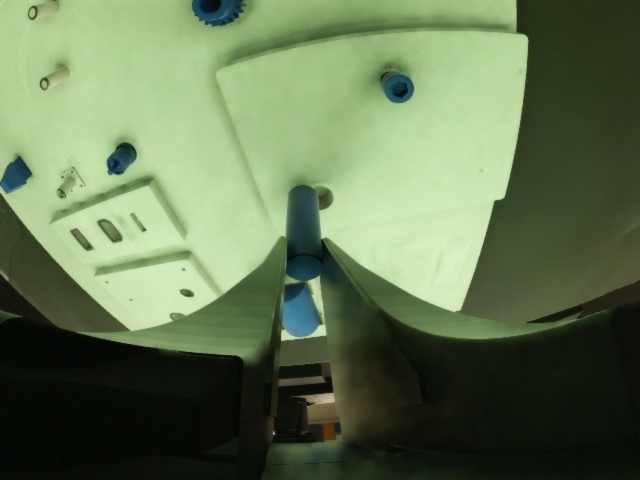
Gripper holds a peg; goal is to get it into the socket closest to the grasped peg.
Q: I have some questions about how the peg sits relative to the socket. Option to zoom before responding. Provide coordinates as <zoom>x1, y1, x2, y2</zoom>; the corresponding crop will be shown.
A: <zoom>210, 150, 370, 310</zoom>
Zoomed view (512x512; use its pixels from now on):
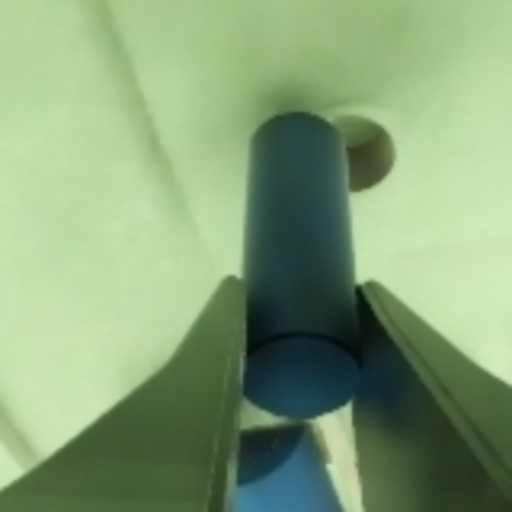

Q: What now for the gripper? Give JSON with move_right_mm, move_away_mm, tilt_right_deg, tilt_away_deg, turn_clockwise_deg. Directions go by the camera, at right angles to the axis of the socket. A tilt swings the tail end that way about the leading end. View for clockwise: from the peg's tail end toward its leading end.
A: {"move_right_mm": 8.3, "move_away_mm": 6.0, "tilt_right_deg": 0, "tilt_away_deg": 3, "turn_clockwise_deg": 0}

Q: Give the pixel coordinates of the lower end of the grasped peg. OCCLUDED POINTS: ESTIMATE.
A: (297, 151)

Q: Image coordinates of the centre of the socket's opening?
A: (346, 155)

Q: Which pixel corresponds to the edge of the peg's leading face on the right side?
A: (345, 149)

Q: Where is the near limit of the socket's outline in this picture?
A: (345, 115)

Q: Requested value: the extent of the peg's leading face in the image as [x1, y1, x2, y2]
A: [248, 110, 345, 190]

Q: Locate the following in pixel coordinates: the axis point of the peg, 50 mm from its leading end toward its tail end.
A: (300, 379)

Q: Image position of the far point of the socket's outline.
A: (347, 193)

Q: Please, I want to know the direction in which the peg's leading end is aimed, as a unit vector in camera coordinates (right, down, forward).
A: [-0.05, -0.67, 0.74]

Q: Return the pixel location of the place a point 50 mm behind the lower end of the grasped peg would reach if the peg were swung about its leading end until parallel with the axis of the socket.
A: (301, 392)

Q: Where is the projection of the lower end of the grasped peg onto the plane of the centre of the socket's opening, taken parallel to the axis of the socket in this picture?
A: (296, 129)
